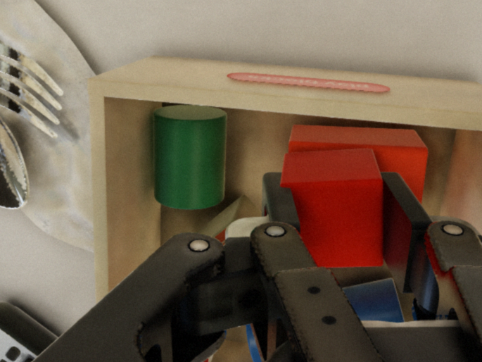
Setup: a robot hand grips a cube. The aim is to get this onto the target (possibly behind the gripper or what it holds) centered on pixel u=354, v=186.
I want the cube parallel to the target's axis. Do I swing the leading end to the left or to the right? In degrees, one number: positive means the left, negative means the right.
-0.8
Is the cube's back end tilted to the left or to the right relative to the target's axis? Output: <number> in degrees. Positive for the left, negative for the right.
-0.8
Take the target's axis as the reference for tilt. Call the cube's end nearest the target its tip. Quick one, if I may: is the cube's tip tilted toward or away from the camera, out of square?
Toward
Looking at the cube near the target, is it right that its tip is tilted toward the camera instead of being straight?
Yes
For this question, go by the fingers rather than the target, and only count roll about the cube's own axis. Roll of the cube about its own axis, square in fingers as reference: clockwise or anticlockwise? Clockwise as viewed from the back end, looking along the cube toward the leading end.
Anticlockwise
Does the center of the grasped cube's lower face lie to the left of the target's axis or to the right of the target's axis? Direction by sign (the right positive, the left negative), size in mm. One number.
-8.6
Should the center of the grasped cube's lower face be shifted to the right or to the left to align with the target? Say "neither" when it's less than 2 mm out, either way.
Right
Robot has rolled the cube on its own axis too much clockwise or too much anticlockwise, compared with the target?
anticlockwise
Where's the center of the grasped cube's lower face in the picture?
[329, 189]
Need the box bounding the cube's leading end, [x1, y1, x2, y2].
[284, 147, 373, 227]
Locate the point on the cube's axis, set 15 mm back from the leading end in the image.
[331, 207]
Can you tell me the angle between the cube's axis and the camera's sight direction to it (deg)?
23.0°
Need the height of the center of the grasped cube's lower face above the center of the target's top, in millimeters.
1.6 mm
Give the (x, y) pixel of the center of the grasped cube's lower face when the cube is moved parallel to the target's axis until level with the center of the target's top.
[329, 187]
